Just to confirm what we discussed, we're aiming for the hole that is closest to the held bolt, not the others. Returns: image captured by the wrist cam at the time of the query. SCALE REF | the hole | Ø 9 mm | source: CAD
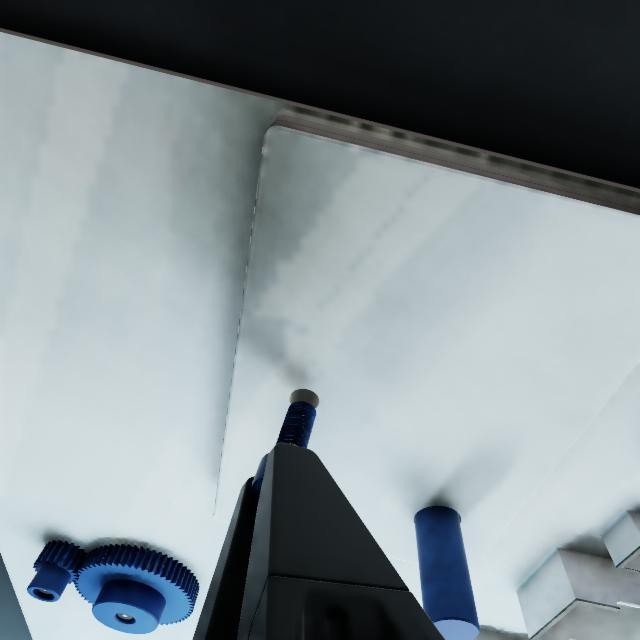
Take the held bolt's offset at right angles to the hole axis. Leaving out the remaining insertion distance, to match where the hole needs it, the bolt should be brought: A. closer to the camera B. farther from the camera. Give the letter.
B
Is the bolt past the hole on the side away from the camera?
No
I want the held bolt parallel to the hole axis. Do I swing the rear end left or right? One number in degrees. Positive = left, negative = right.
-5.6
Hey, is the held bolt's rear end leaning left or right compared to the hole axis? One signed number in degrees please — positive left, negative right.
5.6
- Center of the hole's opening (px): [304, 400]
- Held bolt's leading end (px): [302, 410]
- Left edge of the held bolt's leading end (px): [288, 407]
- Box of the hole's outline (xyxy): [289, 389, 318, 411]
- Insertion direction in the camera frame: [0.09, -0.54, 0.84]
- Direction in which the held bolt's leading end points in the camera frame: [0.19, -0.52, 0.83]
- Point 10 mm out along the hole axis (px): [299, 424]
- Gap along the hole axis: 7 mm
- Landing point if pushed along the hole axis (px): [305, 394]
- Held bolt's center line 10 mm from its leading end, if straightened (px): [297, 437]
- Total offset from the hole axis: 2 mm
